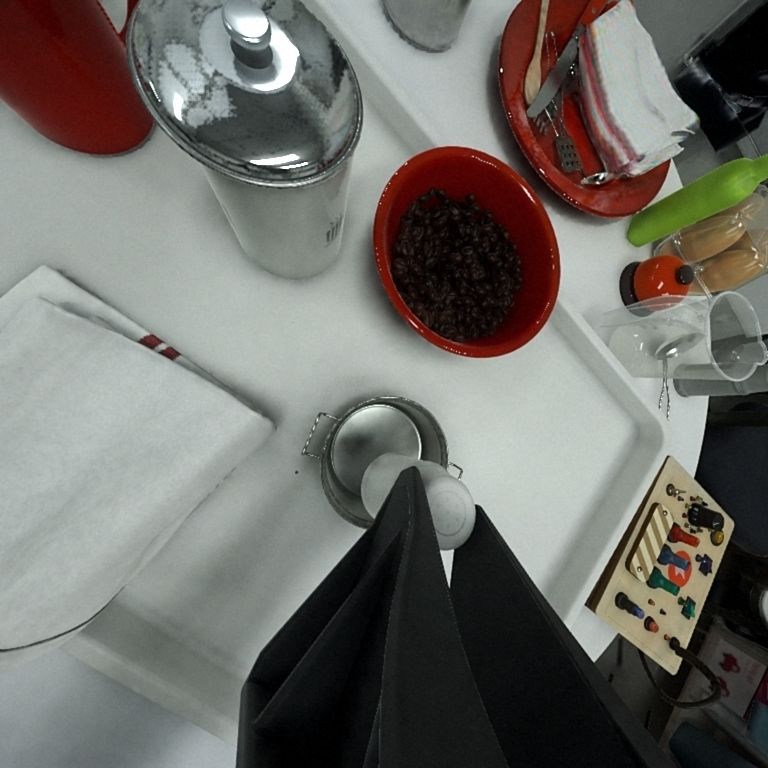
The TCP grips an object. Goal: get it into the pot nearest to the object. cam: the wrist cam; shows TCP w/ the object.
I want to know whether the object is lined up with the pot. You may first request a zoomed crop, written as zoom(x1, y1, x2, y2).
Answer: zoom(210, 310, 570, 670)
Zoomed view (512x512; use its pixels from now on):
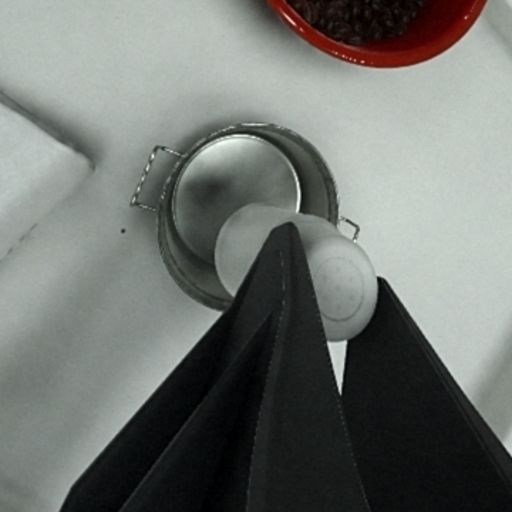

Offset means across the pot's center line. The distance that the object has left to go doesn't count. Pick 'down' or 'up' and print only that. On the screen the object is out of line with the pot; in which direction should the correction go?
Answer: up

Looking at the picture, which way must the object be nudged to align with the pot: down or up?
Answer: Up

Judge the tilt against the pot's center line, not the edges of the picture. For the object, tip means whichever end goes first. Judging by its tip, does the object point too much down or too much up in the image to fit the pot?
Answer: down

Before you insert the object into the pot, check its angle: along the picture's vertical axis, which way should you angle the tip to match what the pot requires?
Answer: Up

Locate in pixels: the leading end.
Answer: (261, 251)

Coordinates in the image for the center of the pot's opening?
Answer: (255, 217)

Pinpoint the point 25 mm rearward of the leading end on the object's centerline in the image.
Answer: (281, 261)

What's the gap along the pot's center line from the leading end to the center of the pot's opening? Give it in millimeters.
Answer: 16.1 mm

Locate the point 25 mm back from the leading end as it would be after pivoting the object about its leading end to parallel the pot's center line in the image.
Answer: (279, 275)

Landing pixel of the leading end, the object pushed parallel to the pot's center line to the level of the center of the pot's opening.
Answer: (252, 240)

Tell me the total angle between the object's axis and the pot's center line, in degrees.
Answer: 12
